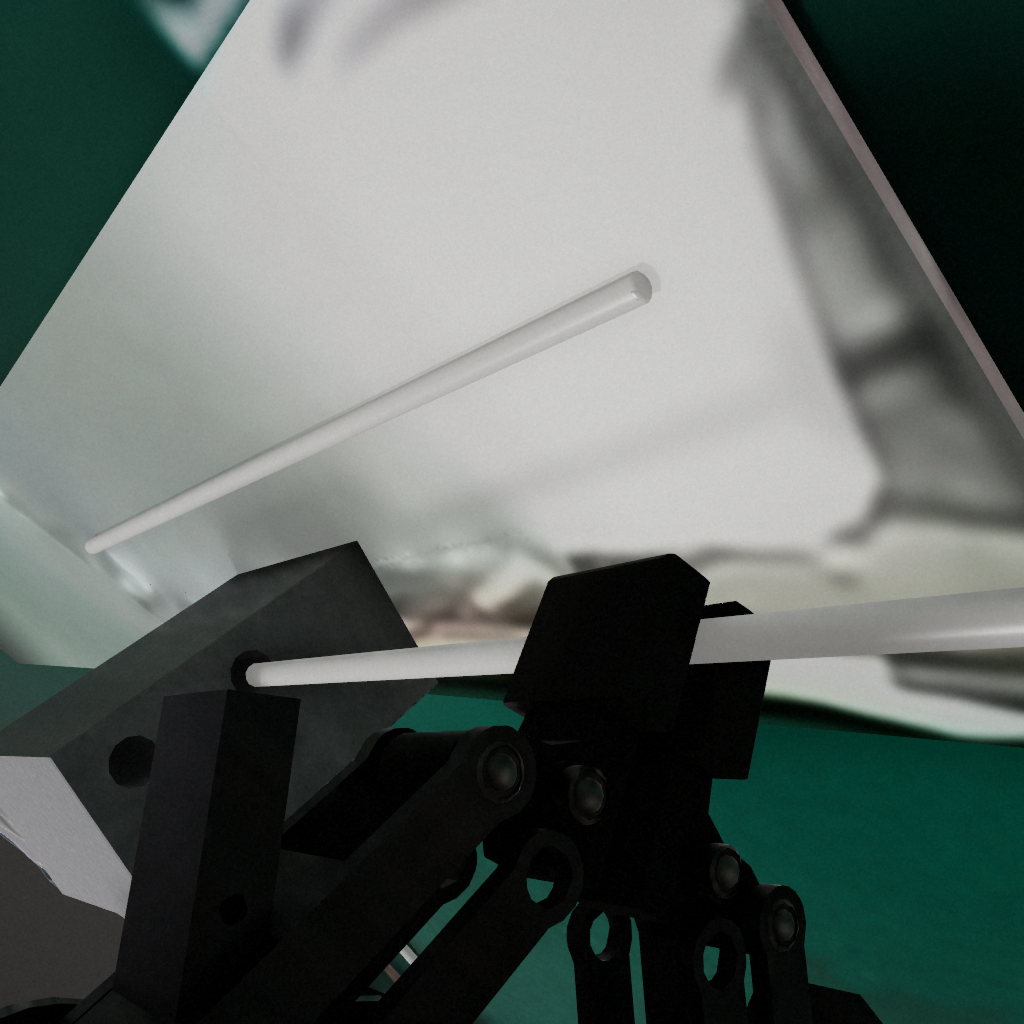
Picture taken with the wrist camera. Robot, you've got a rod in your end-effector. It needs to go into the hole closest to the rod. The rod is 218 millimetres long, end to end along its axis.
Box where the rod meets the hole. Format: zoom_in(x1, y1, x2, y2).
zoom_in(190, 590, 330, 730)
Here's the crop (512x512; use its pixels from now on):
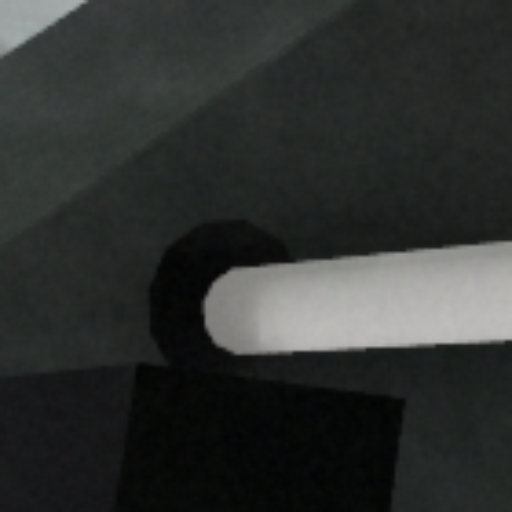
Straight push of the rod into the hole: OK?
Not yet. Swing the rod's back end 4° away from the viewer, pivoting on its leading end. Then slide it straight in.
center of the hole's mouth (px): (227, 304)
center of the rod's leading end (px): (239, 311)
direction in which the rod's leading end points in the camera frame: [-0.61, 0.16, 0.78]
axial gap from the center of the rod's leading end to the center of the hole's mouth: 2 mm
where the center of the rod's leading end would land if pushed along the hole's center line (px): (225, 312)
